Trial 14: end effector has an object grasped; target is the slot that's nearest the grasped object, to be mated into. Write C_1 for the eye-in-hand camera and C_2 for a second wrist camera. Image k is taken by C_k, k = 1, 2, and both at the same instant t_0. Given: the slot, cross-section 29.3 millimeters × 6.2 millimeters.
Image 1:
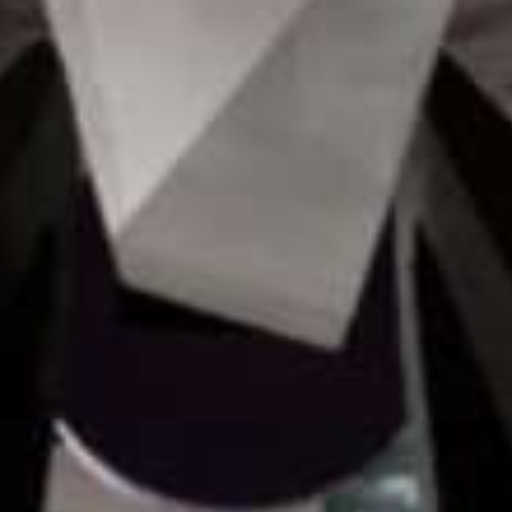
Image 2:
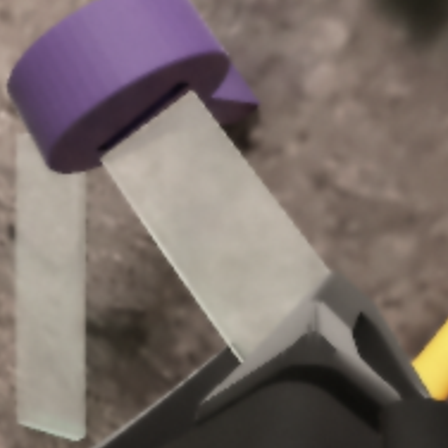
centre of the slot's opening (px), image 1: [234, 307]
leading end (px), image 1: [235, 301]
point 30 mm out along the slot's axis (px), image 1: [251, 242]
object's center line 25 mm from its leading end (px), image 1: [235, 246]
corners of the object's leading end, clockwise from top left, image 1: [134, 248], [351, 316], [339, 352], [120, 283]
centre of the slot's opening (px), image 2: [141, 117]
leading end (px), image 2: [147, 126]
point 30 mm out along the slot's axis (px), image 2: [206, 220]
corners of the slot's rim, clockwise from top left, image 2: [93, 151], [179, 81], [191, 82], [107, 150]
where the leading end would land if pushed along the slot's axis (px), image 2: [142, 117]
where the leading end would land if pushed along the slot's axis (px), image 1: [234, 306]

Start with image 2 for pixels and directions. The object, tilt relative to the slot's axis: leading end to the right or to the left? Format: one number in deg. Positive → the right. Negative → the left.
-3.1

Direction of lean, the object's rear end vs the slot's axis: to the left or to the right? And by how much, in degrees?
3.1° right

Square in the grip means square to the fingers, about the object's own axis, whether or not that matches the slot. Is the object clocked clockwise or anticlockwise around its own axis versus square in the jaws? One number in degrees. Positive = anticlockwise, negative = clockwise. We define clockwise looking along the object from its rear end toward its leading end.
-18.0

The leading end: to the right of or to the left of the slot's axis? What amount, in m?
0.0001 m right

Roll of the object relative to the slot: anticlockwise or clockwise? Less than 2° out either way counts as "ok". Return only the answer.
clockwise

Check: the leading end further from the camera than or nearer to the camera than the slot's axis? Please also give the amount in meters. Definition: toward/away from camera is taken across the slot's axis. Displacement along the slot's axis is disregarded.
0.0002 m further
